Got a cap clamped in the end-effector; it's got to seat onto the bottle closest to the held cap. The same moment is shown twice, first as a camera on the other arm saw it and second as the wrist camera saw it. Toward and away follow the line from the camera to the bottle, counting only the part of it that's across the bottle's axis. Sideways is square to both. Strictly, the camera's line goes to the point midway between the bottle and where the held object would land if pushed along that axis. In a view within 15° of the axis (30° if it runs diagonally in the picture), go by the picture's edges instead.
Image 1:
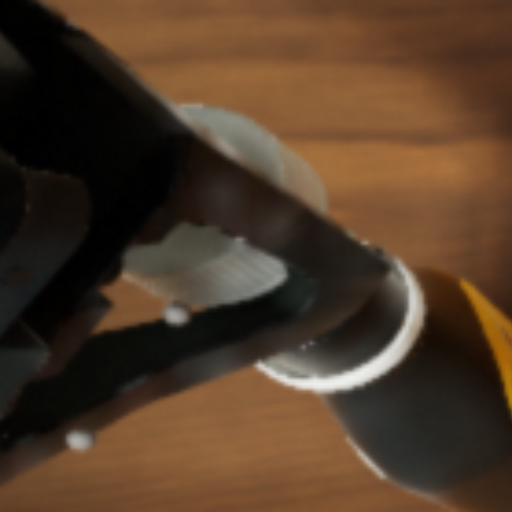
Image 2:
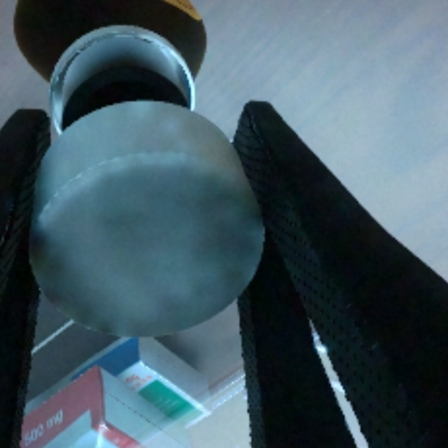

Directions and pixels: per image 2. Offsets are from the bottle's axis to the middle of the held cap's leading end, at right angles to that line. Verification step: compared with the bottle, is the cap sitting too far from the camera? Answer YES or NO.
NO
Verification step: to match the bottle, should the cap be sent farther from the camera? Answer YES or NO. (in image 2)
YES
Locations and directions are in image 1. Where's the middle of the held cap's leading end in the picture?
(224, 221)
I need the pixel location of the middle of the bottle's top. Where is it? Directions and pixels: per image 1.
(294, 287)
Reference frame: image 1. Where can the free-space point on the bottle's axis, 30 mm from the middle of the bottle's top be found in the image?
(199, 223)
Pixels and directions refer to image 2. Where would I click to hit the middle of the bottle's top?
(127, 129)
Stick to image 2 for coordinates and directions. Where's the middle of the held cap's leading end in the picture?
(140, 196)
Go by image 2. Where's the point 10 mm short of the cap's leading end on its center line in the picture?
(146, 237)
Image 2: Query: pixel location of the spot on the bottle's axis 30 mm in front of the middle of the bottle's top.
(141, 223)
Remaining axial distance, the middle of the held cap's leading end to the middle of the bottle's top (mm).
27 mm
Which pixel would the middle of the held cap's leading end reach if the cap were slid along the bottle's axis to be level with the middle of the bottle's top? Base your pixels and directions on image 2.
(127, 118)
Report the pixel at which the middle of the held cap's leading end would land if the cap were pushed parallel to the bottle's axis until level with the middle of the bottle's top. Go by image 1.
(306, 278)
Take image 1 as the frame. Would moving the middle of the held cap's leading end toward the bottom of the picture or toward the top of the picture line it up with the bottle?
down
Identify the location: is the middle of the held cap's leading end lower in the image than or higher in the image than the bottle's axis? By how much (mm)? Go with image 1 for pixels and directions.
2 mm higher
